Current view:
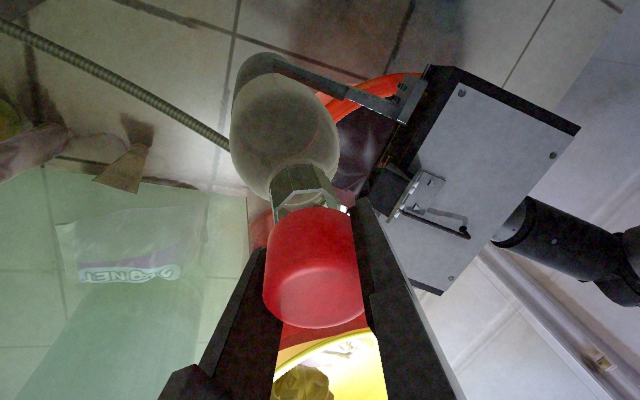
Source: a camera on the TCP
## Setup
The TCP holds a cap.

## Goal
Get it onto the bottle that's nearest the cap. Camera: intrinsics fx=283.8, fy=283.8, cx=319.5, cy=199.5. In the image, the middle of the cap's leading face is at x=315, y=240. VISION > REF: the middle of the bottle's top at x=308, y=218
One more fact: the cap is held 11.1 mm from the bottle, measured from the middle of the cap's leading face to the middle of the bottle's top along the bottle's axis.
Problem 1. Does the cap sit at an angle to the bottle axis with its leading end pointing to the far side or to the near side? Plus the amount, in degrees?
1 degree to the near side
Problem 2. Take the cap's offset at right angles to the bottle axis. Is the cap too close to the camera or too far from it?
Too far
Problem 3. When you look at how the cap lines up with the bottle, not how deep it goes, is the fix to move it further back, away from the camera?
No
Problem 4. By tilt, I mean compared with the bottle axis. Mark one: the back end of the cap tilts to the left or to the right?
left
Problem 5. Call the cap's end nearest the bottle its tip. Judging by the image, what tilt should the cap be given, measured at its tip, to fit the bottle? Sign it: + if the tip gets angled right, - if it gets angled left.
-9°
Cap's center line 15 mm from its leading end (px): x=318, y=276
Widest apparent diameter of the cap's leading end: 91 px
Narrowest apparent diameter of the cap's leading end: 66 px
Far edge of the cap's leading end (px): x=324, y=270
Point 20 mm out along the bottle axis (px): x=320, y=256
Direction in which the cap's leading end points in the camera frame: [-0.08, -0.58, 0.81]
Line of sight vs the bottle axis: 38 degrees
